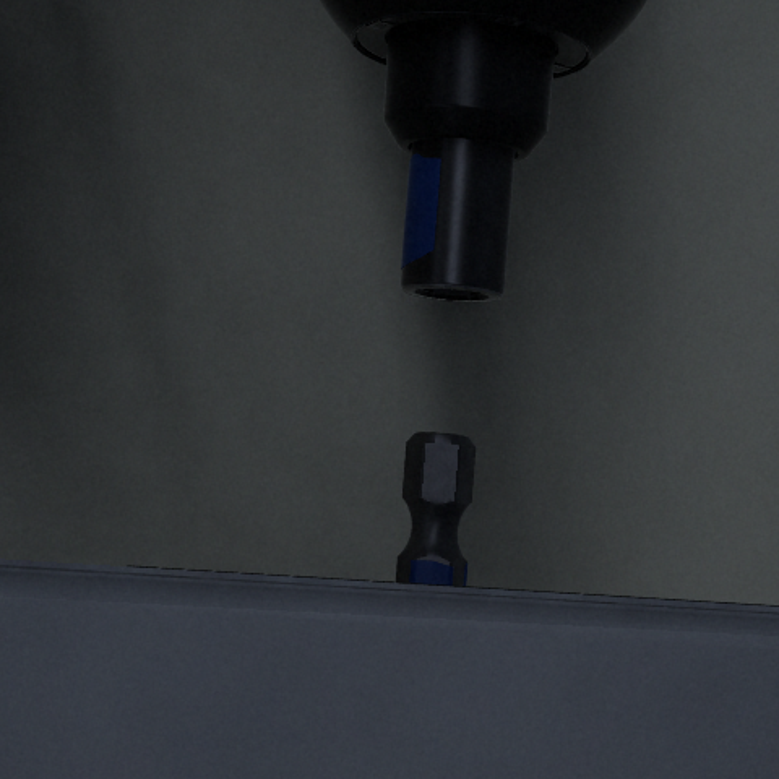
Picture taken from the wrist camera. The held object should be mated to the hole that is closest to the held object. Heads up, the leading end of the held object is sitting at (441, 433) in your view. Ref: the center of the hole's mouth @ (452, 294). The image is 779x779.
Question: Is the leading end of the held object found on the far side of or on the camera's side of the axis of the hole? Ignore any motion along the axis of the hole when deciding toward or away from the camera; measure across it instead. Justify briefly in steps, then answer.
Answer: Leading end at (441, 433), hole at (452, 294)
Gap along the axis ≈ 13.6 mm
Pushed straight in, it lands at (452, 301)
Its miss has a component of 6.6 px away from the camera
Scale that way ≈ 1.35 px/mm
Offset = 6.6 / 1.35 = 4.9 mm
So: far side
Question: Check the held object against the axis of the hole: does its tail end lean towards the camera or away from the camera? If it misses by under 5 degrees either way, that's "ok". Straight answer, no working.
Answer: ok
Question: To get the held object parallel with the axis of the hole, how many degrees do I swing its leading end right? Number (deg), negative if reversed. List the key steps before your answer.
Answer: Leading end at (441, 433)
10 mm back along its center line: (434, 532)
If it were straight, that would be at (434, 532)
The difference has a component of 0.3 px right
At about 9.89 px/mm, that's 0.3 / 9.89 = 0.0 mm
Its tail end leans asin(0.0 / 10) = 0° that way
So: 0
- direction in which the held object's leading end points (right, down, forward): [0.08, -1.00, 0.03]
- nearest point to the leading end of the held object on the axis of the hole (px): (441, 430)
